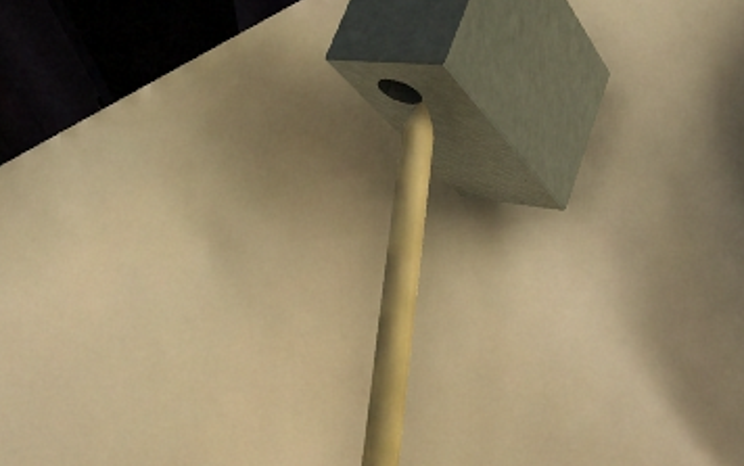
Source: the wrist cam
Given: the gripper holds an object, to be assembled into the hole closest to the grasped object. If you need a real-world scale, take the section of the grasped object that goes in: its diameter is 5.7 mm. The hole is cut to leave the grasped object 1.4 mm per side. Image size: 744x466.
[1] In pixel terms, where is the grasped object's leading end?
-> (420, 105)
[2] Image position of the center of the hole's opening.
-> (399, 91)
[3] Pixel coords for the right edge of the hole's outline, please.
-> (422, 100)
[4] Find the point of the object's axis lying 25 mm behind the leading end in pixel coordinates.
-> (405, 243)
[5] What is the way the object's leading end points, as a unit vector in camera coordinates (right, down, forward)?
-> [0.12, -0.94, 0.32]
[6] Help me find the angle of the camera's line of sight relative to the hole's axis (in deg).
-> 67
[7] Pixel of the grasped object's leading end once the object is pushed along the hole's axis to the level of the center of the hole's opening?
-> (424, 96)
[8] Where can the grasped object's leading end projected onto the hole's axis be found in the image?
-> (396, 101)
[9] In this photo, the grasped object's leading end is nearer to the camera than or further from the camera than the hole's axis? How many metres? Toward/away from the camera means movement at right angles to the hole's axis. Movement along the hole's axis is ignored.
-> 0.002 m nearer
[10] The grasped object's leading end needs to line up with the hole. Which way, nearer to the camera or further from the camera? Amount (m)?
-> 0.002 m further
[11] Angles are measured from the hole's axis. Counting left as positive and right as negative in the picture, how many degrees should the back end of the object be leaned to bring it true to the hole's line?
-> 14°
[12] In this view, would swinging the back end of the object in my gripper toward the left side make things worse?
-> No
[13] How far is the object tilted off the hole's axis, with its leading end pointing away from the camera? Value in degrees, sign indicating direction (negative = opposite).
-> +2
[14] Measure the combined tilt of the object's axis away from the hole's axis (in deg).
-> 14
